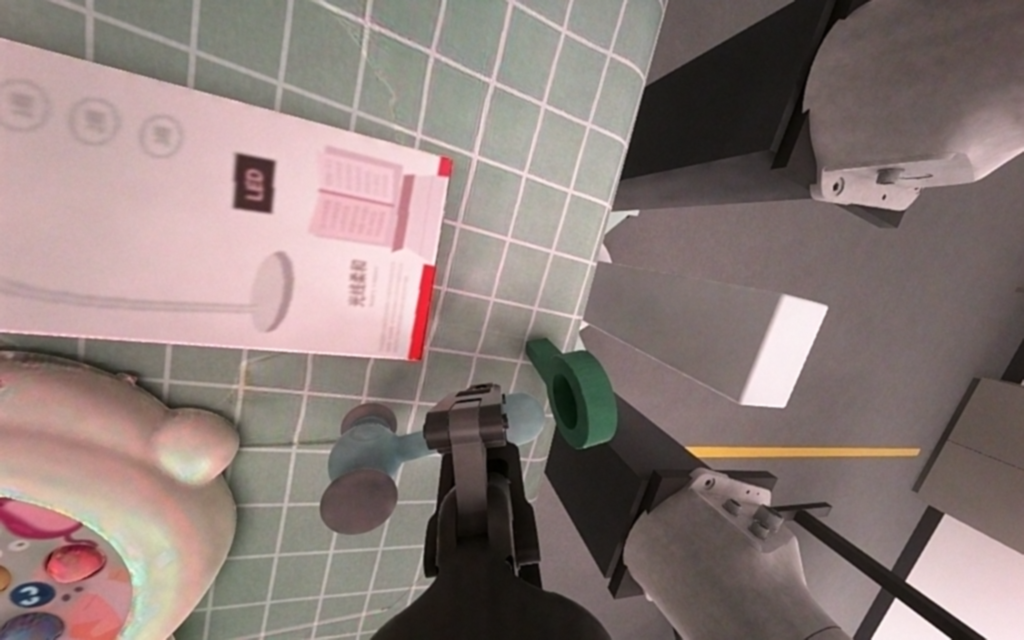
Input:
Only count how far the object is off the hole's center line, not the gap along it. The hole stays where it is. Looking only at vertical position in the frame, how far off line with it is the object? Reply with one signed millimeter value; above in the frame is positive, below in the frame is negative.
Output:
-3 mm
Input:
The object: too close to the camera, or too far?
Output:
Too far
